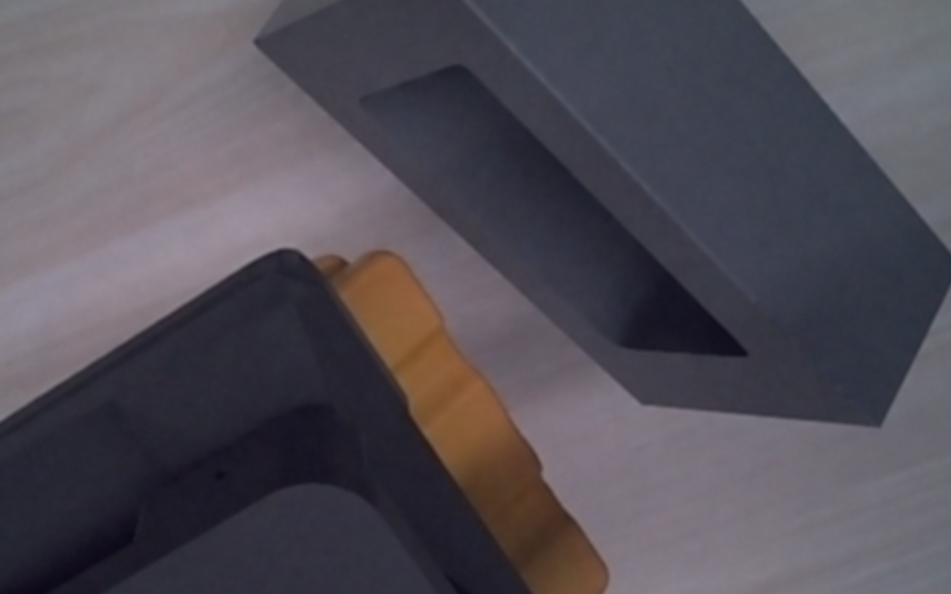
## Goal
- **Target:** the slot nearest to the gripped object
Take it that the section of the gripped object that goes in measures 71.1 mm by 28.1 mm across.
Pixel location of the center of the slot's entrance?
(552, 227)

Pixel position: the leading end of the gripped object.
(470, 411)

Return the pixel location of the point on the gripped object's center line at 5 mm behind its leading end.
(450, 430)

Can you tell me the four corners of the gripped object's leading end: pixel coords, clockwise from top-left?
(323, 248), (402, 243), (621, 577), (524, 544)

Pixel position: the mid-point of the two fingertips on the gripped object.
(324, 524)

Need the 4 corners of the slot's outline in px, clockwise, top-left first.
(351, 97), (462, 62), (754, 358), (620, 352)

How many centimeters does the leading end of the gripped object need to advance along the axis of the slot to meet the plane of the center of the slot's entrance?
3.63 cm

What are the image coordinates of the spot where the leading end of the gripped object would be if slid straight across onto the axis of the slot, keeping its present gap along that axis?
(449, 397)

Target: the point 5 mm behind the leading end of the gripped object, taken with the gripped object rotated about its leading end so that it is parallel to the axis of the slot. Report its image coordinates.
(455, 435)

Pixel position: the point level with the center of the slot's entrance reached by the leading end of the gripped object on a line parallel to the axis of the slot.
(572, 240)

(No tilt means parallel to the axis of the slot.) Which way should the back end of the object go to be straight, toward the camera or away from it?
Away from the camera, by 5.4°.

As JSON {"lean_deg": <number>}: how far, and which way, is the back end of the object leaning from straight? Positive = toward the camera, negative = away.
{"lean_deg": 5.4}

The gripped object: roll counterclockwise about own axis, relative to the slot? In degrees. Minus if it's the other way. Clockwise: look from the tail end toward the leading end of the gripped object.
1.3

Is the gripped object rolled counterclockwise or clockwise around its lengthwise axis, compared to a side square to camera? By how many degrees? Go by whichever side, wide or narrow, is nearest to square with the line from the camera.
clockwise, 25.5 deg

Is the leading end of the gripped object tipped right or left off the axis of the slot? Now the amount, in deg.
right, 15.1 deg

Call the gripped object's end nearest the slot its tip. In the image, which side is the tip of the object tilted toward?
Right

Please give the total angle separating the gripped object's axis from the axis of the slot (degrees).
16.0 deg
